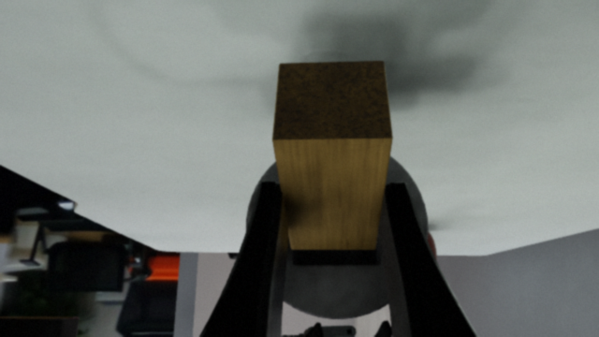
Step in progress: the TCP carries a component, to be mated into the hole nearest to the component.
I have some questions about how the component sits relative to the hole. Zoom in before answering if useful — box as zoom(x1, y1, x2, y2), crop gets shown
zoom(240, 40, 510, 310)
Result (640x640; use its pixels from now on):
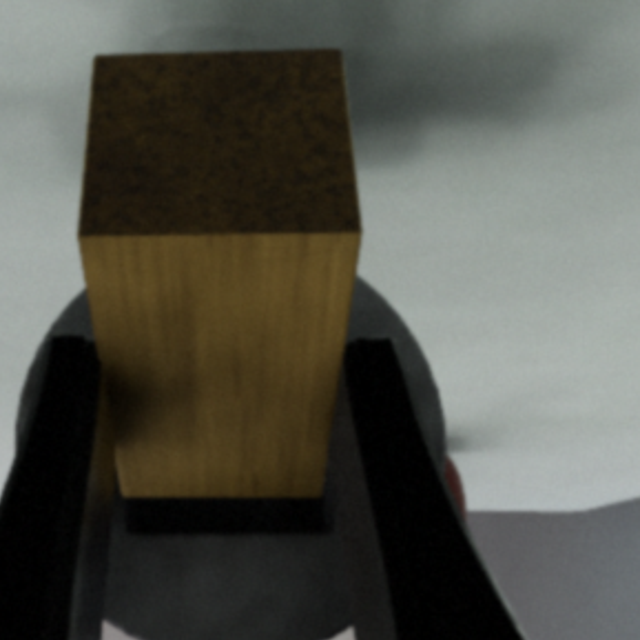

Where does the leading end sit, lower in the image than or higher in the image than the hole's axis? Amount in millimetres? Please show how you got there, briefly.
Leading end at (220, 414), hole at (227, 435)
Gap along the axis ≈ 7.7 mm
Pushed straight in, it lands at (220, 423)
Its miss has a component of 11.9 px up in the image
Scale that way ≈ 6.33 px/mm
Offset = 11.9 / 6.33 = 1.9 mm
Answer: 1.9 mm higher

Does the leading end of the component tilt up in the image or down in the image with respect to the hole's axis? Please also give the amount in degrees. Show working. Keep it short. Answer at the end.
Leading end at (220, 414)
50 mm back along its center line: (218, 188)
If it were straight, that would be at (218, 328)
The difference has a component of 148.5 px up in the image
At about 8.59 px/mm, that's 148.5 / 8.59 = 17.3 mm
Its back end leans asin(17.3 / 50) = 20° that way, so its leading end points down in the image
Answer: 20 deg down

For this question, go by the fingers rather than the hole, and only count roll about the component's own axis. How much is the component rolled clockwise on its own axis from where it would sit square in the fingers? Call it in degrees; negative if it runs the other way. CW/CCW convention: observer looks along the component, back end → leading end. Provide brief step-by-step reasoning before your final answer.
Across its leading end, its midline runs from (124, 414) to (317, 414)
Square in the fingers, that would run from (124, 416) to (317, 412)
So it's rolled about 1° clockwise
Answer: 1

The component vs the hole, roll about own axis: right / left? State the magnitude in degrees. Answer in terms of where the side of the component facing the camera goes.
0 deg
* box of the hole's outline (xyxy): [125, 339, 334, 534]
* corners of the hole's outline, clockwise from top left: (126, 342), (325, 339), (334, 533), (125, 534)
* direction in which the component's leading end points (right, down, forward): [0.06, 0.59, 0.80]
